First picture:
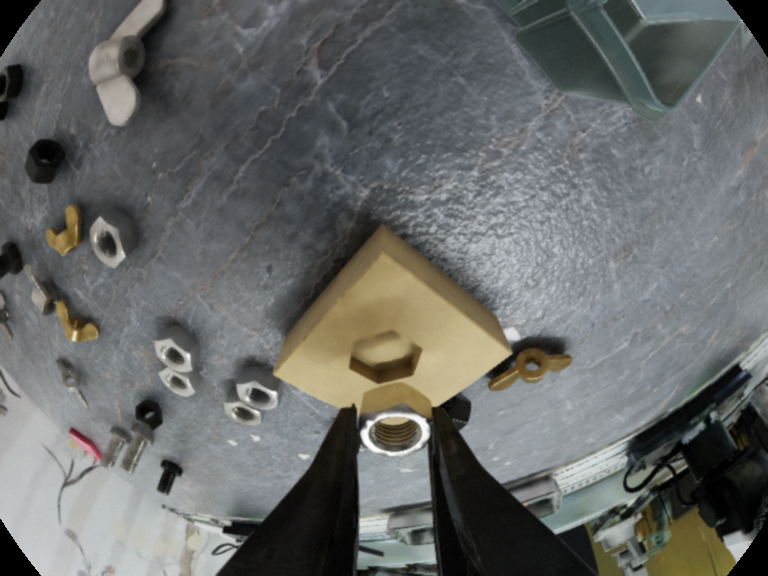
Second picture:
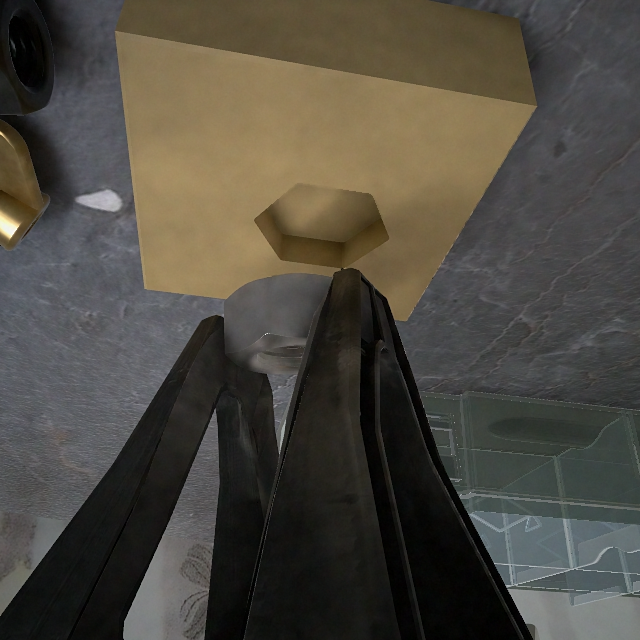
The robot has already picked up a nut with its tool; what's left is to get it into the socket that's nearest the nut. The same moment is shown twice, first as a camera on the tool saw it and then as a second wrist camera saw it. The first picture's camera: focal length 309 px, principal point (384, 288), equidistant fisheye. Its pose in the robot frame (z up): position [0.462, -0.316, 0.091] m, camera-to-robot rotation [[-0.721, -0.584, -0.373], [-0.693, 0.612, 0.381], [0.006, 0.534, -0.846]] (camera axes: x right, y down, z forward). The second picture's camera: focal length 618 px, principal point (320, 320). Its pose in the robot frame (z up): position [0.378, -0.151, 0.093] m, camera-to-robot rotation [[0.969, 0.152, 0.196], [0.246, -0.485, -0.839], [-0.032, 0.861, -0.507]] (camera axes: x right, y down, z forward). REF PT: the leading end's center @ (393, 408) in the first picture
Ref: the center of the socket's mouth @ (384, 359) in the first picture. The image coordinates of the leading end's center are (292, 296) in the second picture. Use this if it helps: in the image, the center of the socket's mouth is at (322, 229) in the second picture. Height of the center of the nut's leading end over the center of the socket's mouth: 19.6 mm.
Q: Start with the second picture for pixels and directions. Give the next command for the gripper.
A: Swing the nut's rear end 6.6° to the left and 10.6° toward the viewer, pivoting on its leading end. Move the nut 5.6 mm to the right and 3.1 mm away from the viewer. Then guide it straight in.
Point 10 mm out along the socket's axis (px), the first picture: (385, 378)
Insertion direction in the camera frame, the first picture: [-0.01, -0.53, 0.85]
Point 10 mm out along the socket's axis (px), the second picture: (321, 267)
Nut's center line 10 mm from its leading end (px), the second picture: (295, 344)
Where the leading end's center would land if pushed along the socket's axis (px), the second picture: (297, 219)
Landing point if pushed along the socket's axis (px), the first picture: (392, 369)
